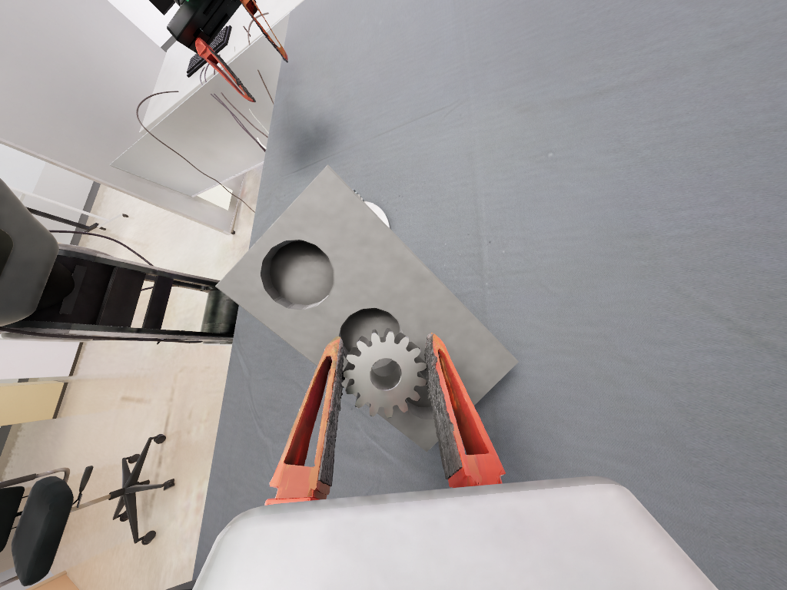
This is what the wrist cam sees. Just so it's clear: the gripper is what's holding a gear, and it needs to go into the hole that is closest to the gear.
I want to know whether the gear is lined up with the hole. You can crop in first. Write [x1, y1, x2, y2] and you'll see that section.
[280, 290, 430, 440]
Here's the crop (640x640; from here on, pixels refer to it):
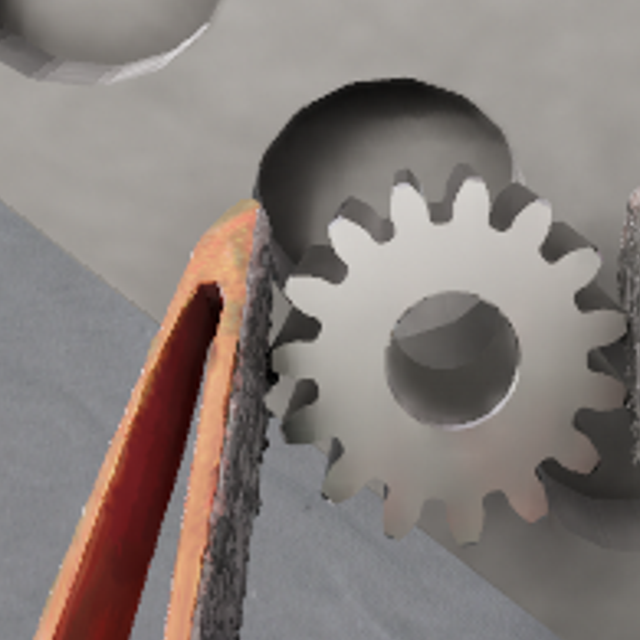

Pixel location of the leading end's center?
(444, 313)

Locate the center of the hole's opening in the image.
(390, 211)

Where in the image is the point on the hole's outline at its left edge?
(250, 232)

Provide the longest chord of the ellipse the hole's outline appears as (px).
276

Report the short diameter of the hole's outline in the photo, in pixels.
258

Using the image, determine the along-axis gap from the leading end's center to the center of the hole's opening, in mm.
32.0

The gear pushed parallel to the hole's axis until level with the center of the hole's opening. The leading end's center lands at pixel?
(428, 227)

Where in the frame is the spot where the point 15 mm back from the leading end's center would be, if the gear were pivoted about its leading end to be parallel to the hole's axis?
(454, 368)

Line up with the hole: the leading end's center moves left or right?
left

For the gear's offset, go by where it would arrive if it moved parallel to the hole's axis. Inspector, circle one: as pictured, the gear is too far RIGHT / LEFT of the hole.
Right

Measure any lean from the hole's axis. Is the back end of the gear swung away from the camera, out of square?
No

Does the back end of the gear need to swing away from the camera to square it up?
Yes

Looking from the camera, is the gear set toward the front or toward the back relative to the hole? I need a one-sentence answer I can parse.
It is set toward the back.

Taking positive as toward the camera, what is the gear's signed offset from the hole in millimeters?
-4.1 mm
